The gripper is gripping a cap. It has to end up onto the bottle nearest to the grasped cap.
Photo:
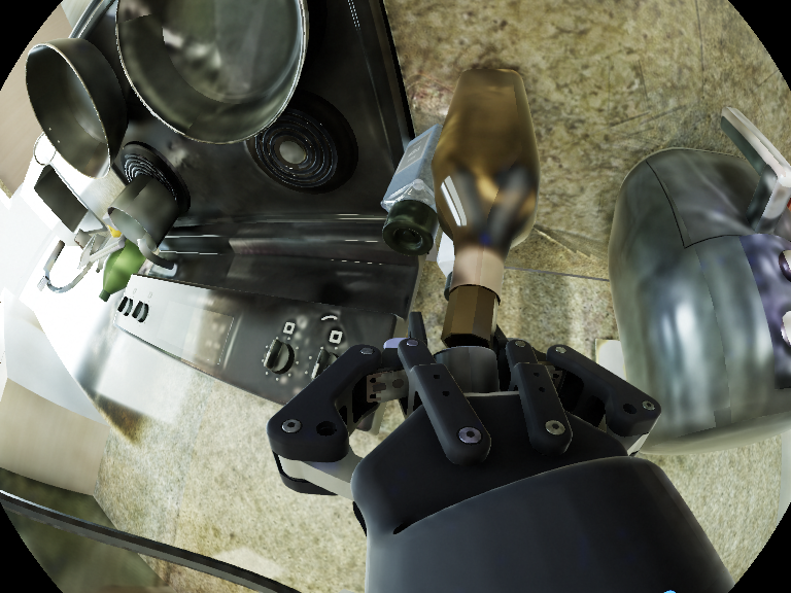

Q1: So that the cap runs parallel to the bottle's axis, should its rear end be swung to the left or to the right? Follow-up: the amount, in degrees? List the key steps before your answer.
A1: Leading end at (462, 357)
10 mm back along its center line: (463, 378)
If it were straight, that would be at (458, 377)
The difference has a component of 5.3 px to the right
At about 2.25 px/mm, that's 5.3 / 2.25 = 2.4 mm
Its rear end leans asin(2.4 / 10) = 14° that way, so its leading end points to the left
So: 14° left
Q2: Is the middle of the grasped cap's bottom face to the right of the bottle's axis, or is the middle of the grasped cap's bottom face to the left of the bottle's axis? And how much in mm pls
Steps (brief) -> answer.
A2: Leading end at (462, 357), bottle at (467, 344)
Gap along the axis ≈ 7.8 mm
Pushed straight on, it lands at (465, 341)
Its miss has a component of 2.4 px to the left
Scale that way ≈ 2.12 px/mm
Offset = 2.4 / 2.12 = 1.1 mm
So: 1.1 mm left
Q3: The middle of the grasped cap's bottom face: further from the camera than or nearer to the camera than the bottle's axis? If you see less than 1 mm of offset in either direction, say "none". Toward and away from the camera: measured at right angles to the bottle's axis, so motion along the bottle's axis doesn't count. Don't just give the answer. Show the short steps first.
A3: Leading end at (462, 357), bottle at (467, 344)
Gap along the axis ≈ 7.8 mm
Pushed straight on, it lands at (465, 341)
Its miss has a component of 2.5 px nearer to the camera
Scale that way ≈ 0.85 px/mm
Offset = 2.5 / 0.85 = 2.9 mm
So: Nearer
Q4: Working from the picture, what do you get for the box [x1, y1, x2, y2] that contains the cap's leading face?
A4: [428, 344, 496, 367]
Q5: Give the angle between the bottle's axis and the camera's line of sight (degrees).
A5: 67
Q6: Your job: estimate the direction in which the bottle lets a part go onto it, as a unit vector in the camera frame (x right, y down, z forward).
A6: [0.25, -0.84, 0.49]
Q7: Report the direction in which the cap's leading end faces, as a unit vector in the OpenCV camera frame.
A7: [0.02, -0.86, 0.52]
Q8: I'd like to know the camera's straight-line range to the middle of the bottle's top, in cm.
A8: 14.7 cm
